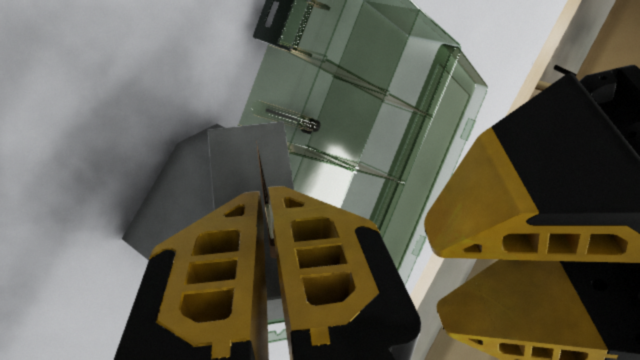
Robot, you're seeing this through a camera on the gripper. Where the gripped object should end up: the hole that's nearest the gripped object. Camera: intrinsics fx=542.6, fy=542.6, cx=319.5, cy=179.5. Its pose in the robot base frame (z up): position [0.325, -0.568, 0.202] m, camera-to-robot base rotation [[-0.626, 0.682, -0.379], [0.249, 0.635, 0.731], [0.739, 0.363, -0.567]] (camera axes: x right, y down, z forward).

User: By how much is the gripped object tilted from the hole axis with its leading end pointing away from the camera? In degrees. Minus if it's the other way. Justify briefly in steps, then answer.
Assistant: If it were straight, the gripped object would be seen about 27° from end-on
It's seen about 13° from end-on
Its tail end leans 27 - 13 = 14° nearer to the camera, so its leading end points further from the camera
=> +14

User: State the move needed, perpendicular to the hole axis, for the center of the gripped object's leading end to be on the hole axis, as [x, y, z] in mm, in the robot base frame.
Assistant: [-0.5, 0.1, 0.3]

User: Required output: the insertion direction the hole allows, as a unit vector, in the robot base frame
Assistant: [0.00, 0.93, -0.37]

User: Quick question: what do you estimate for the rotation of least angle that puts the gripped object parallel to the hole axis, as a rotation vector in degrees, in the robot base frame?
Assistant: [10, -4, -9]

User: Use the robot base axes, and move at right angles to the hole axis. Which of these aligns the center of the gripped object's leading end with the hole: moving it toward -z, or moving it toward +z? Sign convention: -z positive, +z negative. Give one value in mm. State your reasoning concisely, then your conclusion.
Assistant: Move to the right ≈ 0.5 mm, along [-0.73, 0.25, 0.64]
Move further from the camera ≈ 0.1 mm, along [-0.68, -0.27, -0.68]
z: 0.5 × 0.64 + 0.1 × -0.68 = 0.3 mm
=> -0.3

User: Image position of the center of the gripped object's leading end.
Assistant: [265, 185]

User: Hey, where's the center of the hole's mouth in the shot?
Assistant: [267, 194]

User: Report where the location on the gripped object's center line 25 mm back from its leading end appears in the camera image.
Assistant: [262, 167]

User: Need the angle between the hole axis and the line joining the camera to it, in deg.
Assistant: 26

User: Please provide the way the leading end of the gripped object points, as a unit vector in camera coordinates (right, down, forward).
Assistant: [-0.07, 0.24, 0.97]

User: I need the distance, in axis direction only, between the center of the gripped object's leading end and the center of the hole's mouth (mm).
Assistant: 8.0

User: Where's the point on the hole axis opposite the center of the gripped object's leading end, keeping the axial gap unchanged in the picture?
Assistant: [266, 184]

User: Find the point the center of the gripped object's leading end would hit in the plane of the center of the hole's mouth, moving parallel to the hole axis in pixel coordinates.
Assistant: [266, 194]
